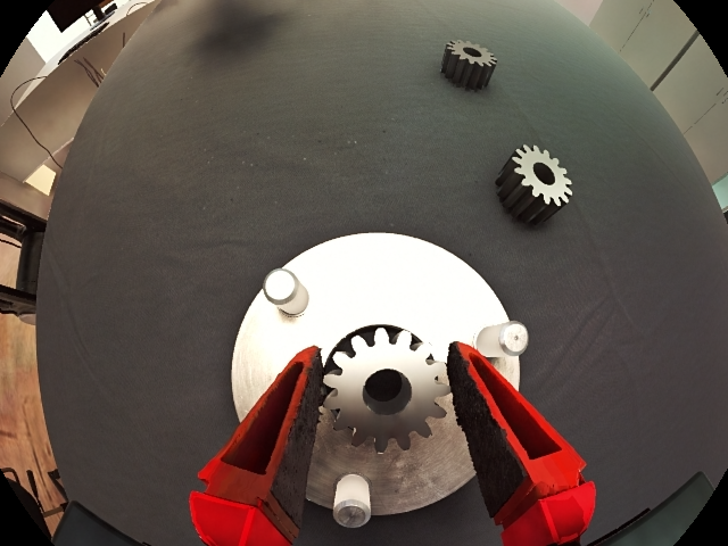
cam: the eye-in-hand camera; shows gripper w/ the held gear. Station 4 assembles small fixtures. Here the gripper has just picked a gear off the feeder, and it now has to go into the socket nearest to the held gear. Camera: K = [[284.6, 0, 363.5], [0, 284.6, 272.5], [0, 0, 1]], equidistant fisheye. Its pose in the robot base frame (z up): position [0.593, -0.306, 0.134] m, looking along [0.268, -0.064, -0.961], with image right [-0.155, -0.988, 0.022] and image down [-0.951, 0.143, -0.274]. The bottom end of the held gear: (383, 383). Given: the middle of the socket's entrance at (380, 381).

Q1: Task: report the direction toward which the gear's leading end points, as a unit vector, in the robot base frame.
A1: [0.00, -0.04, -1.00]
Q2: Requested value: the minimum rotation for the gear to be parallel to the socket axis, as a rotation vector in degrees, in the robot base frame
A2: [2, 0, 0]
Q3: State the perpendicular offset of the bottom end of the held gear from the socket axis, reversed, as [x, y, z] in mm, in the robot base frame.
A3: [0.2, 0.2, 0.0]
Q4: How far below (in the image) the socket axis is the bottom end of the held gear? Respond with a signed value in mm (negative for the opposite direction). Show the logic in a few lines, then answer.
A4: Leading end at (383, 383), socket at (380, 381)
Gap along the axis ≈ 8.7 mm
Pushed straight in, it lands at (381, 381)
Its miss has a component of 0.4 px down in the image
Scale that way ≈ 2.23 px/mm
Offset = 0.4 / 2.23 = 0.2 mm
Answer: +0.2
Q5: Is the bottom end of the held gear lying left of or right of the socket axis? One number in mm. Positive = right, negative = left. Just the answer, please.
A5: +0.3
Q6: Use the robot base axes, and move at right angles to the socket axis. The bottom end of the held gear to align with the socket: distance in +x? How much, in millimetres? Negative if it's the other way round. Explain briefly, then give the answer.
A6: Move right ≈ -0.3 mm, along [-0.16, -0.99, 0.00]
Move down in the image ≈ -0.2 mm, along [-0.99, 0.16, 0.00]
x: -0.3 × -0.16 + -0.2 × -0.99 = 0.2 mm
Answer: +0.2
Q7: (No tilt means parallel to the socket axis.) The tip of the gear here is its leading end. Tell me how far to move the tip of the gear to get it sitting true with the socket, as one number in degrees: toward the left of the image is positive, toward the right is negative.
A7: 2°
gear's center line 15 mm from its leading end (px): (385, 388)
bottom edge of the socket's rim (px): (380, 435)
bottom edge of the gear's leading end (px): (383, 432)
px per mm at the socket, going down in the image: 2.2
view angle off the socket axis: 7 degrees
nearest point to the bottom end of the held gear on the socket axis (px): (382, 383)
